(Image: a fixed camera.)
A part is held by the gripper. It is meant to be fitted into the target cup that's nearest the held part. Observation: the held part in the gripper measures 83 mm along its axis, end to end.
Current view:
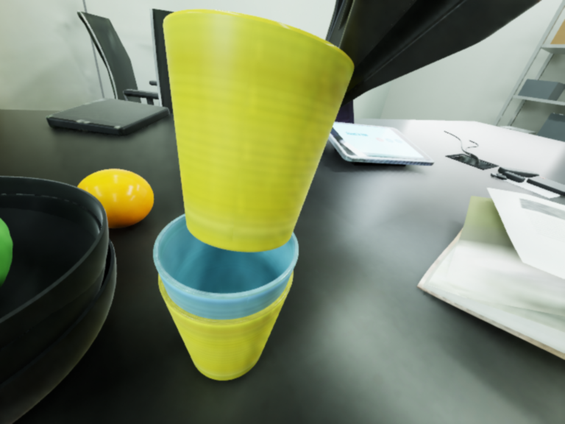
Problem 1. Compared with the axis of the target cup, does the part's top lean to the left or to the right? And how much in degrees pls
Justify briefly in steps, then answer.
Lower end at (240, 228)
50 mm back along its center line: (253, 132)
If it were straight, that would be at (245, 135)
The difference has a component of 9.1 px to the right
At about 2.22 px/mm, that's 9.1 / 2.22 = 4.1 mm
Its top leans asin(4.1 / 50) = 5° that way, so its lower end points to the left
Answer: right, 5°

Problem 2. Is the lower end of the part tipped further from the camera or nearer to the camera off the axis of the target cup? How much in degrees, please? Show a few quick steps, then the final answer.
If it were straight, the part would be seen about 54° from end-on
It's seen about 66° from end-on
Its top leans 66 - 54 = 12° further from the camera, so its lower end points nearer to the camera
Answer: nearer, 12°

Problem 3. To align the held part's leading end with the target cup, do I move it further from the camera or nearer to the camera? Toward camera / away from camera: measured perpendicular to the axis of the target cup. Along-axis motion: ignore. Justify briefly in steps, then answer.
Lower end at (240, 228), target cup at (230, 240)
Gap along the axis ≈ 9.6 mm
Pushed straight in, it lands at (240, 241)
Its miss has a component of 1.7 px nearer to the camera
Scale that way ≈ 1.13 px/mm
Offset = 1.7 / 1.13 = 1.5 mm
Answer: further

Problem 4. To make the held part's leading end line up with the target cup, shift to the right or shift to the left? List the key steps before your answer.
Lower end at (240, 228), target cup at (230, 240)
Gap along the axis ≈ 9.6 mm
Pushed straight in, it lands at (240, 241)
Its miss has a component of 9.5 px to the right
Scale that way ≈ 1.81 px/mm
Offset = 9.5 / 1.81 = 5.2 mm
Answer: left
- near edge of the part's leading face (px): (242, 253)
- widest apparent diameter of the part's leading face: 104 px
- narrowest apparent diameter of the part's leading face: 42 px
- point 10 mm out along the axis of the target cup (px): (231, 225)
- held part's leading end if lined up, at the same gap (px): (231, 226)
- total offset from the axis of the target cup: 5.5 mm
